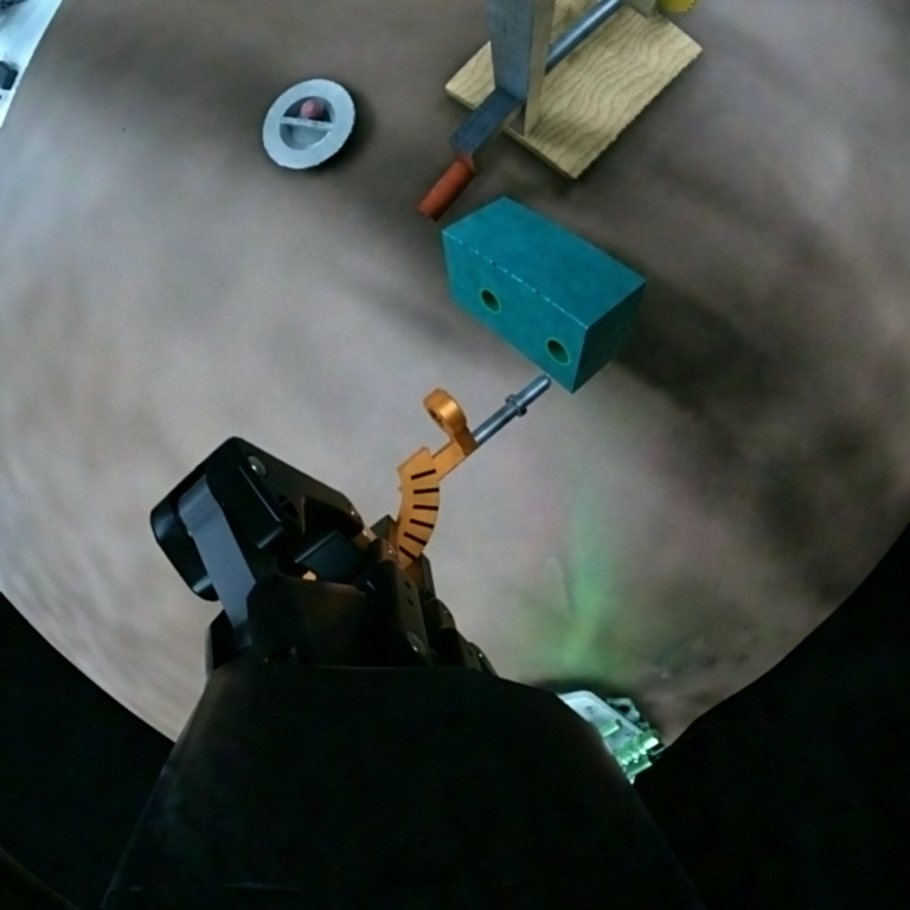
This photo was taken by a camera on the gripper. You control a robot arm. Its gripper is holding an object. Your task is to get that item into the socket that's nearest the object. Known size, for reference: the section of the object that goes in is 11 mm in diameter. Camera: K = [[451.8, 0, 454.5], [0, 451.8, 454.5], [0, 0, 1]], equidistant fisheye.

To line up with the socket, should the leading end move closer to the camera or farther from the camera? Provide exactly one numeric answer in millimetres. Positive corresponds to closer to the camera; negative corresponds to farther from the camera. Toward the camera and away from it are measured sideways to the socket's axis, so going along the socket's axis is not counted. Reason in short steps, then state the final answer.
Leading end at (547, 378), socket at (557, 351)
Gap along the axis ≈ 14.9 mm
Pushed straight in, it lands at (569, 361)
Its miss has a component of 2.8 px closer to the camera
Scale that way ≈ 1.07 px/mm
Offset = 2.8 / 1.07 = 2.6 mm
Answer: -2.6

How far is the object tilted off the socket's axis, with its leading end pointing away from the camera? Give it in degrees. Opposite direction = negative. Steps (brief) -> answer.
If it were straight, the object would be seen about 62° from end-on
It's seen about 66° from end-on
Its back end leans 66 - 62 = 4° farther from the camera, so its leading end points closer to the camera
Answer: -4

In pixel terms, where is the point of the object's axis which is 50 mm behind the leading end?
(465, 447)

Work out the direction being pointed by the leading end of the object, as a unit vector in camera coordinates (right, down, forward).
[0.76, -0.64, 0.15]

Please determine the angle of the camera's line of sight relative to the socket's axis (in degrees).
59 degrees
